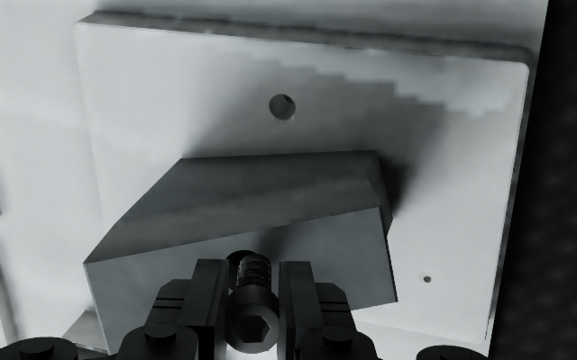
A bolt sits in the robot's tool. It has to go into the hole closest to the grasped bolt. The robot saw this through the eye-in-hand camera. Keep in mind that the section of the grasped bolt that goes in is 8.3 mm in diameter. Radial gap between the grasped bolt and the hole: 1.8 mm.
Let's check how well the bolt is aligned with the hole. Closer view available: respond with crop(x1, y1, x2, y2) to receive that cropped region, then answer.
crop(160, 190, 310, 340)
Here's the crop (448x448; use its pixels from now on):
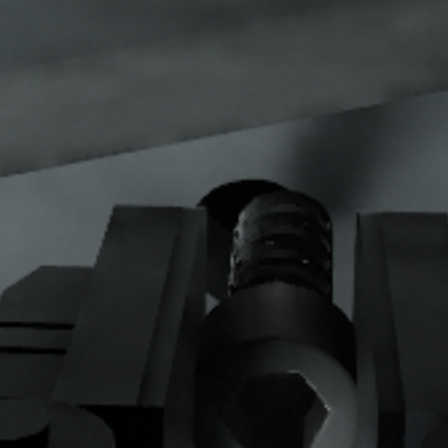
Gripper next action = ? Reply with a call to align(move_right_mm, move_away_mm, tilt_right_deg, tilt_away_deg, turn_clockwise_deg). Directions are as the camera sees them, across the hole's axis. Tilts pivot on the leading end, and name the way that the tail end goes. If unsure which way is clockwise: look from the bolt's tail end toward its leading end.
align(-2.5, 2.8, -2, -7, 0)
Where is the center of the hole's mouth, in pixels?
(252,244)
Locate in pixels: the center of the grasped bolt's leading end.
(283,231)
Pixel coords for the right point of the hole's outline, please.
(321,253)
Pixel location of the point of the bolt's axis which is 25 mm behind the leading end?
(275,390)
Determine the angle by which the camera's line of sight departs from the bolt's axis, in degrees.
27 degrees
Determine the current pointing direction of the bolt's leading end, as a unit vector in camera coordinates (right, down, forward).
[-0.02, -0.35, 0.94]
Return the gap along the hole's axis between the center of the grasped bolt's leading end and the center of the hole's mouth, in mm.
3.4 mm
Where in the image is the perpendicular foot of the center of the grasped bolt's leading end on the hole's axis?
(250,258)
